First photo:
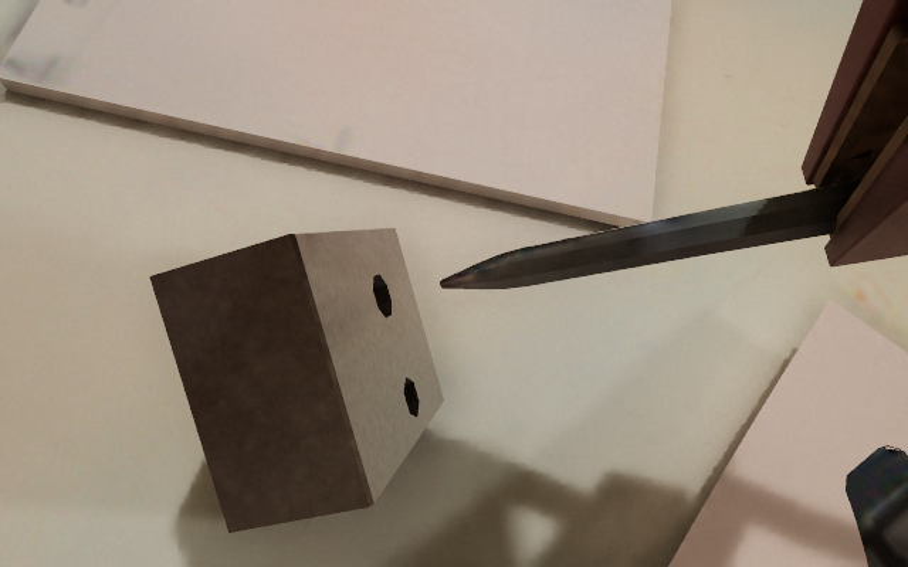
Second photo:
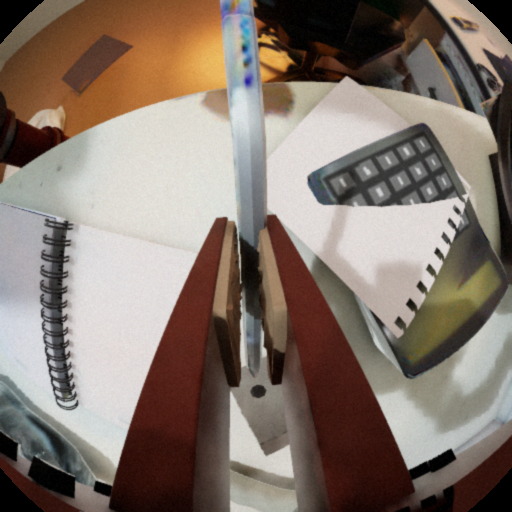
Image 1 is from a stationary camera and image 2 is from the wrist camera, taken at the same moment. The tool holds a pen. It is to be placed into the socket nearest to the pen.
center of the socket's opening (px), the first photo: (382, 295)
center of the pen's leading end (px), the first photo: (440, 284)
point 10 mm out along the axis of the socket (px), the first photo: (429, 283)
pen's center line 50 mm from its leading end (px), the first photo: (708, 228)
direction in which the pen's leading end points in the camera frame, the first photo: [-0.90, 0.19, 0.39]
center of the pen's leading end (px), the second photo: (254, 376)
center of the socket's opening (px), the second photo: (258, 391)
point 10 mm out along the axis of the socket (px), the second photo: (255, 382)
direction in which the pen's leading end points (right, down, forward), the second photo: [0.03, 0.83, 0.56]
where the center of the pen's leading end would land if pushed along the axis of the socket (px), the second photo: (257, 387)
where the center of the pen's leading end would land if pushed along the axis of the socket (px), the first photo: (387, 298)

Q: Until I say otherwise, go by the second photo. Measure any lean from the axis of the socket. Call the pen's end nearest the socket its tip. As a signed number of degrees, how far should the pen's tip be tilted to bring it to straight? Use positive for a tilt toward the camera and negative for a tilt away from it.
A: +10°

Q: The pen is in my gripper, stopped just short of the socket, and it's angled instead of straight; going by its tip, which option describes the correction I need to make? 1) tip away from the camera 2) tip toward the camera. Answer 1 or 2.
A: 2

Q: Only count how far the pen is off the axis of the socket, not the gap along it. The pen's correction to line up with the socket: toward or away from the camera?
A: Toward

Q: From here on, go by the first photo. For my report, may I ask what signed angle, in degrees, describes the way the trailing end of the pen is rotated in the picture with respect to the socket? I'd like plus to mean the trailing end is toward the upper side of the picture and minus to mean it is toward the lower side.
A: -3°

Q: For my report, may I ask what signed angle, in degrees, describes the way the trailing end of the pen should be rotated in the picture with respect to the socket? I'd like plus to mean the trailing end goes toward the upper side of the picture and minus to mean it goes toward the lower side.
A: +3°
